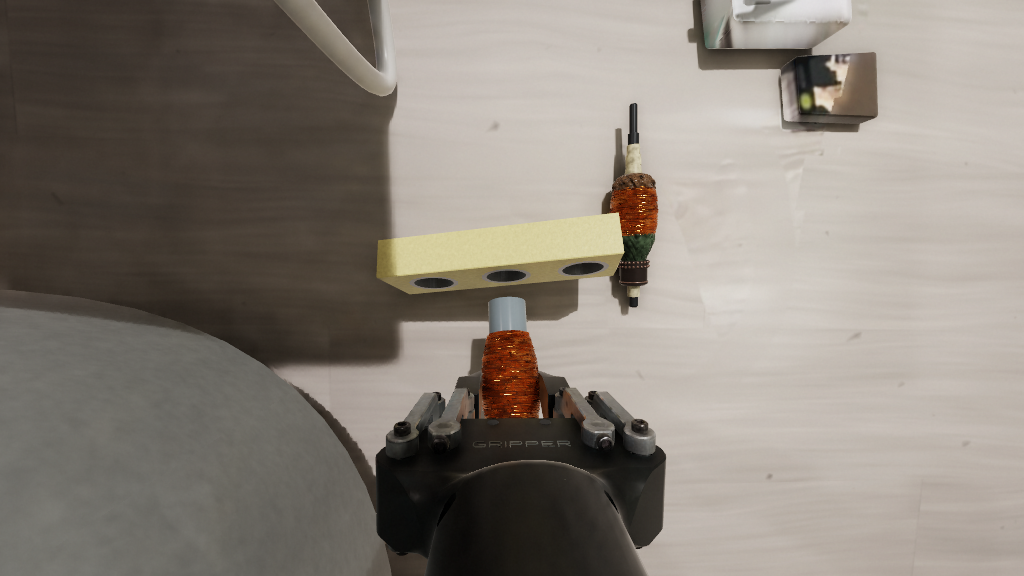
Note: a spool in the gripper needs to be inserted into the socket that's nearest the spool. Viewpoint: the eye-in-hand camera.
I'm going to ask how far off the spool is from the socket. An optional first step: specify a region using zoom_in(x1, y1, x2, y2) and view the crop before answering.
zoom_in(380, 210, 590, 420)
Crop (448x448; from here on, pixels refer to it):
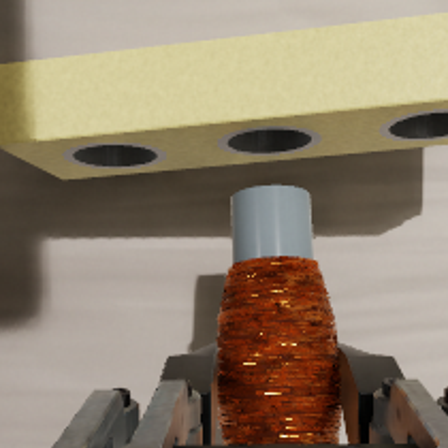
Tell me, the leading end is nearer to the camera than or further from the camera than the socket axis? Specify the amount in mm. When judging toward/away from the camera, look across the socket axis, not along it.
Unclear from this view: probably between 8.0 mm nearer and 2.0 mm further. A closer look or another angle would help.
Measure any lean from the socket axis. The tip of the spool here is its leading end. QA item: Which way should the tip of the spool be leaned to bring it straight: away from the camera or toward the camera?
The tip should be leaned 5° toward the camera.
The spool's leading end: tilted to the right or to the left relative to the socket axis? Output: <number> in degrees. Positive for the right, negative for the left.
0
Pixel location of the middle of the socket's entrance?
(269, 141)
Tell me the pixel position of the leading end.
(270, 197)
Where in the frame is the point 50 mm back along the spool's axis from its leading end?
(277, 361)
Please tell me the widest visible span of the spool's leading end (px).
79 px
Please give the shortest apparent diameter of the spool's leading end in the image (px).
23 px
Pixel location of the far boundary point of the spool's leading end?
(271, 208)
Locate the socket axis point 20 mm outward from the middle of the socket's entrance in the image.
(272, 202)
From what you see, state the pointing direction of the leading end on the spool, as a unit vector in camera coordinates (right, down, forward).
[-0.05, -0.94, 0.33]
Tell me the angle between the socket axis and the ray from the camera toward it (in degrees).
74°
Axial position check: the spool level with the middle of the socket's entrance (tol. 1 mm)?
No
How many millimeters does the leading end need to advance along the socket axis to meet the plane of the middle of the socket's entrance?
18.2 mm
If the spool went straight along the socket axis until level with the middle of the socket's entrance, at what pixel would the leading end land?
(267, 141)
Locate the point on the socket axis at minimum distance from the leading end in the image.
(272, 197)
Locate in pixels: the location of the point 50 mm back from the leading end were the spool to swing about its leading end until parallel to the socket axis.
(278, 361)
